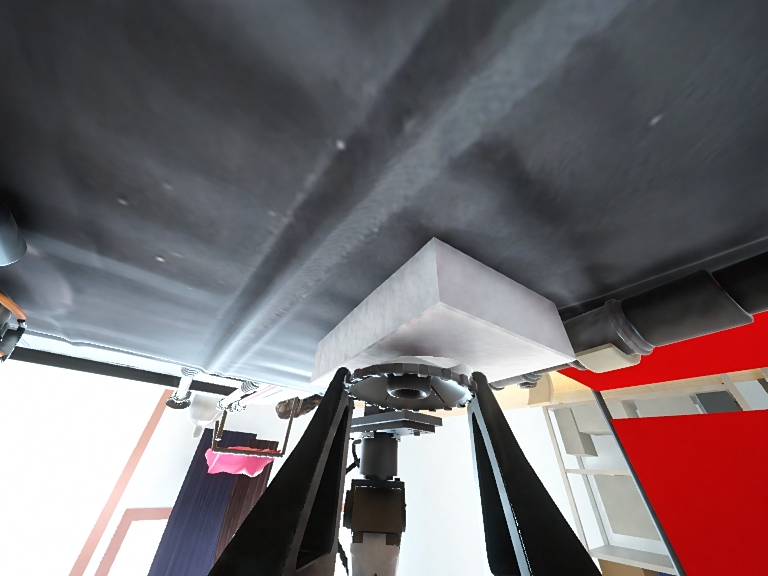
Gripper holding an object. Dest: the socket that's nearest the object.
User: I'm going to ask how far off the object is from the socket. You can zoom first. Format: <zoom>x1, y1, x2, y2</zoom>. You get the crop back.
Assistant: <zoom>260, 210, 550, 500</zoom>
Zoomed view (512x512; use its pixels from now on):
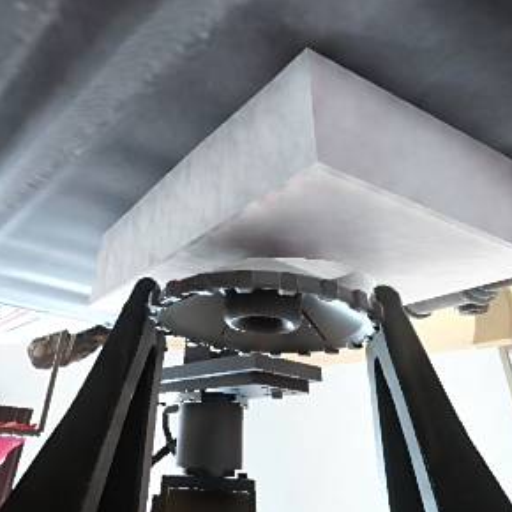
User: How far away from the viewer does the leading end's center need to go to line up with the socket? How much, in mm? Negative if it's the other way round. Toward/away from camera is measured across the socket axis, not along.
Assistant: 21.3
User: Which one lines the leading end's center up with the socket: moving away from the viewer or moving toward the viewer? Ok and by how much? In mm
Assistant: away, 21.3 mm
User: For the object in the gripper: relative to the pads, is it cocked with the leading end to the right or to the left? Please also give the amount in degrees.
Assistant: right, 0.2°
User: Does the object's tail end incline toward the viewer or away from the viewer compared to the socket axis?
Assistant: toward
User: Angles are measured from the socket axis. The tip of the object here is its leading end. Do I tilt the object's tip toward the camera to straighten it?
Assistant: Yes.
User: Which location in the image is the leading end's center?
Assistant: (263, 266)
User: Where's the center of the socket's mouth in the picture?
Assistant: (289, 288)
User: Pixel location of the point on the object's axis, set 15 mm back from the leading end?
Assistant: (262, 329)
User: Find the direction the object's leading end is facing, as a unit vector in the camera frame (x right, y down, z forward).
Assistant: [0.07, -0.79, 0.61]
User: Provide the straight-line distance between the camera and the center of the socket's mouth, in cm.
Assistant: 13.7 cm
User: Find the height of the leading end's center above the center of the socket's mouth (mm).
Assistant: 1.2 mm
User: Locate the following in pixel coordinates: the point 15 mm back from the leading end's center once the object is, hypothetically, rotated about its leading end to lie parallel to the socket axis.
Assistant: (263, 330)
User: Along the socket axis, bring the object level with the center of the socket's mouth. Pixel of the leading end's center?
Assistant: (263, 261)
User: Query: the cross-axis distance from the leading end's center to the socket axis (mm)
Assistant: 22.3 mm
